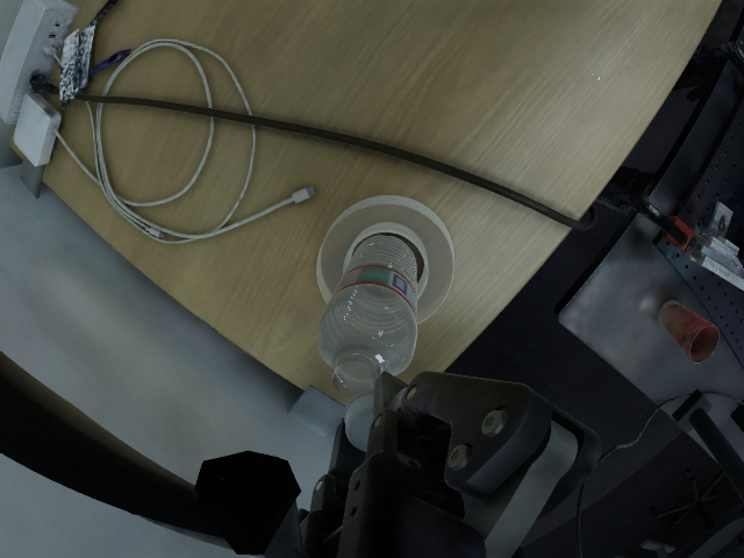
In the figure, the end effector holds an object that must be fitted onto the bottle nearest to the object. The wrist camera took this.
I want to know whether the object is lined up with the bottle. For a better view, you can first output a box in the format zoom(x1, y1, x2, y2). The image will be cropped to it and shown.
zoom(300, 330, 460, 490)
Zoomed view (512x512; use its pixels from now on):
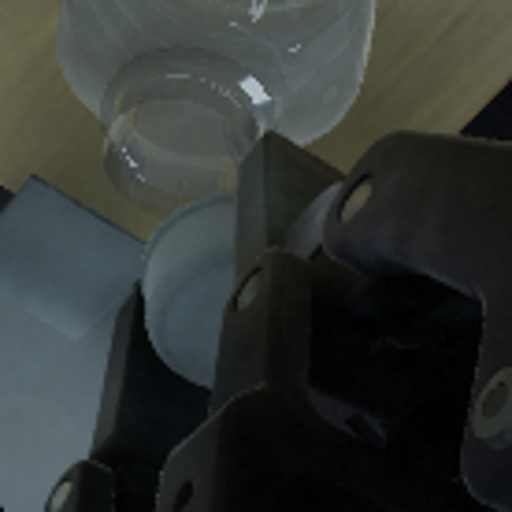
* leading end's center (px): (242, 273)
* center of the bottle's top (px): (178, 164)
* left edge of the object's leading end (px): (141, 260)
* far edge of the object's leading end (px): (226, 349)
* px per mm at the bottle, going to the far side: 4.8
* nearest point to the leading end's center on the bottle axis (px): (150, 273)
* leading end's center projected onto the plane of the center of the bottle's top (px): (259, 163)
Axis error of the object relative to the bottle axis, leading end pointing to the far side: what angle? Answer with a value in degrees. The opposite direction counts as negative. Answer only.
7.8
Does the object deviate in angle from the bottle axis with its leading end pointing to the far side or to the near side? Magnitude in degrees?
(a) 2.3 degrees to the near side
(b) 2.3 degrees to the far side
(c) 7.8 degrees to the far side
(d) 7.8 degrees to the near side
c
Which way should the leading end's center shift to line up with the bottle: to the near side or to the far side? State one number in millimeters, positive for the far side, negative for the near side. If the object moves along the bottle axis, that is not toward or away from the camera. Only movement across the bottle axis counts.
3.4
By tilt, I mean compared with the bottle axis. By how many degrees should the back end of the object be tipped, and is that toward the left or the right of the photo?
6.6°, toward the left.
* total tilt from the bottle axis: 10.3 degrees
